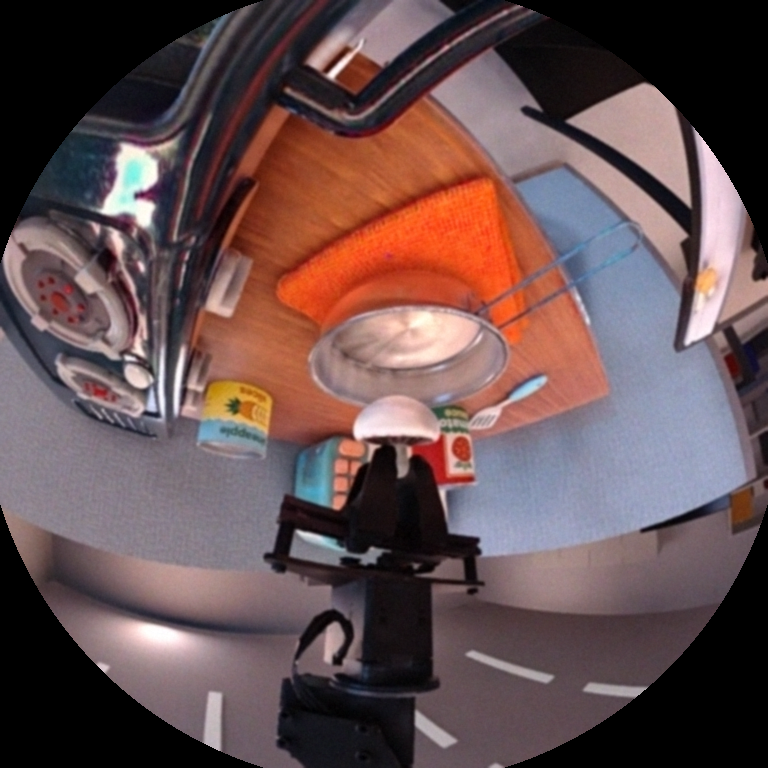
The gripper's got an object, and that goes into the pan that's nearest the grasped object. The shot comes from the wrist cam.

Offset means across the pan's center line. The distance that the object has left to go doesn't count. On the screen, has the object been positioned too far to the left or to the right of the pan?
It has been positioned too far to the left.
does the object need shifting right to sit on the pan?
yes
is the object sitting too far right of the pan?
no
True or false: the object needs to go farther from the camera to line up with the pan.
False
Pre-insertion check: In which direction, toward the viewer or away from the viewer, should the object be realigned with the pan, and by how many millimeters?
Toward the viewer, 16.2 mm
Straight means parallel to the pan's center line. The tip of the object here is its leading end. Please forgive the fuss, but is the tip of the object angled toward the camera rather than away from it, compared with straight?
Yes
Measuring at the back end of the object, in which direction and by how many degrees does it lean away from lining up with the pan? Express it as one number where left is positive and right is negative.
+3.0°
